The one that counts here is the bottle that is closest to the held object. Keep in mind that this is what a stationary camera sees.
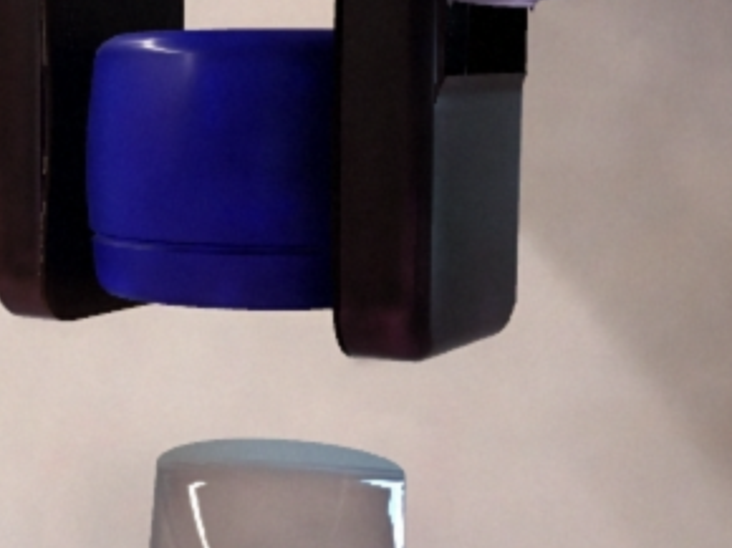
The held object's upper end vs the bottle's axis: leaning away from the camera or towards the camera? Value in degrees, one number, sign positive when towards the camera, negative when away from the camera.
-0.2
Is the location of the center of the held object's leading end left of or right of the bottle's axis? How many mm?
Left, 2.6 mm
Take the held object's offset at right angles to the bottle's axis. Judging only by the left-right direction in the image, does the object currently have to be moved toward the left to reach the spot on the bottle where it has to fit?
No
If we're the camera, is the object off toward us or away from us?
toward us
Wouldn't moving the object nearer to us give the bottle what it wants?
No
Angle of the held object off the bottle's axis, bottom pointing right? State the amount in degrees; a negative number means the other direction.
+0.5
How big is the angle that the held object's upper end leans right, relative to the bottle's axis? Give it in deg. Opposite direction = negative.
-0.5
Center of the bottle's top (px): [279, 466]
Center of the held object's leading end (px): [257, 288]
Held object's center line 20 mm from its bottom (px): [264, 56]
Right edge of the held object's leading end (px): [423, 291]
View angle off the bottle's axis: 75.6°
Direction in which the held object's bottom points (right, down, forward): [0.00, 0.97, 0.23]
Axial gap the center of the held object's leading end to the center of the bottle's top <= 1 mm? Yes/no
No
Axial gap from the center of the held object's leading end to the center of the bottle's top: 16.7 mm
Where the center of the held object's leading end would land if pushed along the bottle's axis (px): [250, 470]
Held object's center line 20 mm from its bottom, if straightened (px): [266, 56]
